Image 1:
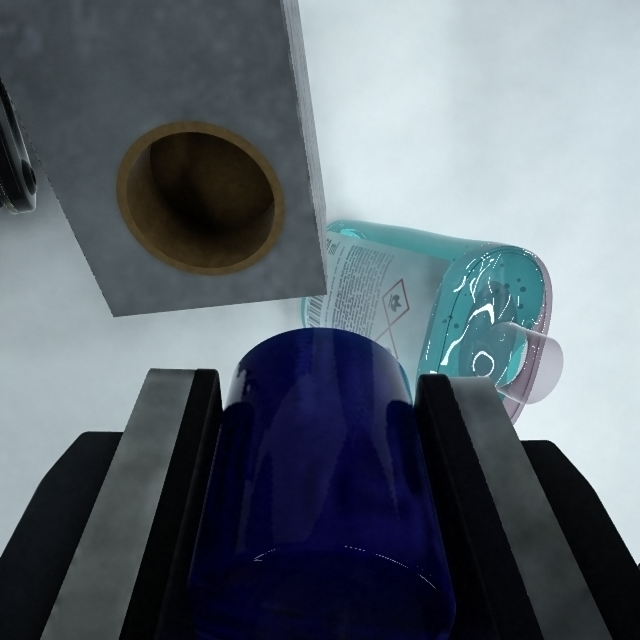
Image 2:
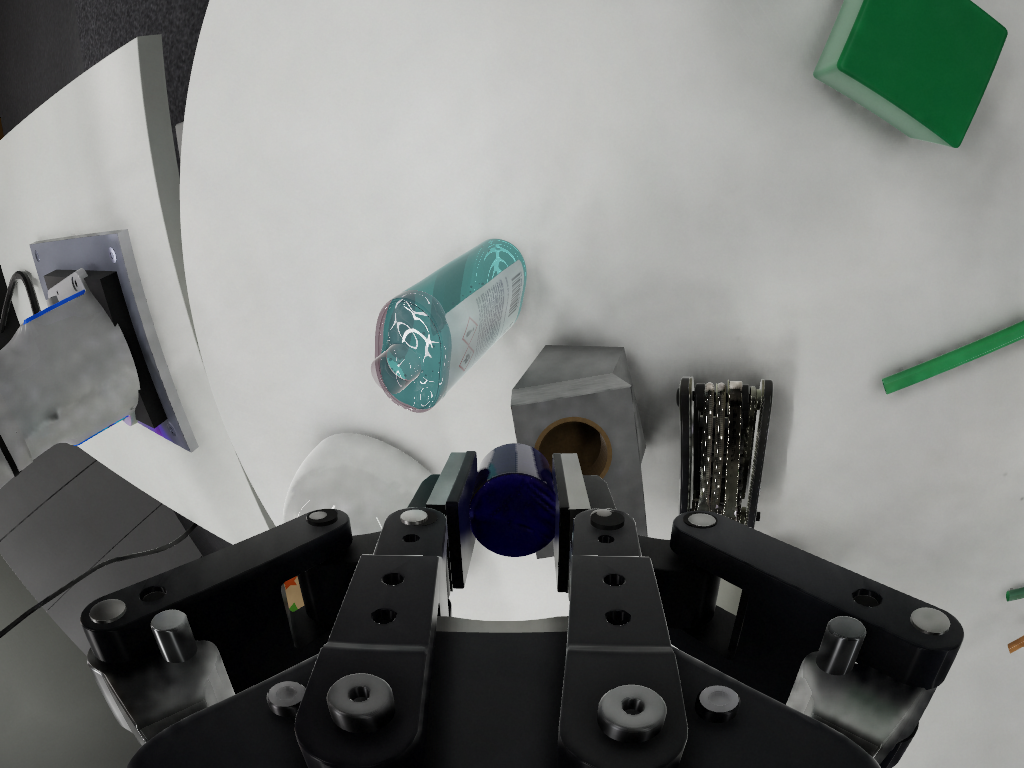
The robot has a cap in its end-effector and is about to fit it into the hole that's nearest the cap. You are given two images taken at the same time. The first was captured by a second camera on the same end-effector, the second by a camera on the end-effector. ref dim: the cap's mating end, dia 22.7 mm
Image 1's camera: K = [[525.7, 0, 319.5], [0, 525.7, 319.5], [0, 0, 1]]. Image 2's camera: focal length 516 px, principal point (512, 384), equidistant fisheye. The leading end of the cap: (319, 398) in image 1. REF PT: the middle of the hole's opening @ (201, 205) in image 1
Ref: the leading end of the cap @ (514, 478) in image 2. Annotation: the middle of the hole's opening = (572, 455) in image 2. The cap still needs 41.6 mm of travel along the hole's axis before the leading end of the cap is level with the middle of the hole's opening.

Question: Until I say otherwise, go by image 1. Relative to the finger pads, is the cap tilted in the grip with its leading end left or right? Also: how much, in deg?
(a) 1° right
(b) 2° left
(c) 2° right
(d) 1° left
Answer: c
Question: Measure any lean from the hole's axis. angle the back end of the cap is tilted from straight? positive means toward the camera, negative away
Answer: +2°
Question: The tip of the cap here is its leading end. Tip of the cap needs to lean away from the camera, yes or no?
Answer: No
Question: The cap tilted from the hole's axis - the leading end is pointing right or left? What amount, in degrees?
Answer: right, 1°
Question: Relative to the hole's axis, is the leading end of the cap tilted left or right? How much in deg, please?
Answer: right, 1°
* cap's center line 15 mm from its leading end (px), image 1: (317, 503)
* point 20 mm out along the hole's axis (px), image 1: (177, 265)
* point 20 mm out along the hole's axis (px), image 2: (578, 471)
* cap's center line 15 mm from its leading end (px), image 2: (514, 498)
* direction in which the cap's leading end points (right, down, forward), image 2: [0.01, -0.18, 0.98]
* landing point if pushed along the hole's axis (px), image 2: (515, 443)
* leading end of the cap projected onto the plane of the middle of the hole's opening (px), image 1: (320, 233)
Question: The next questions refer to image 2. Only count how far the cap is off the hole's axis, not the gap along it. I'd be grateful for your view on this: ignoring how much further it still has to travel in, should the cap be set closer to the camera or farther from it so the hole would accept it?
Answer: farther
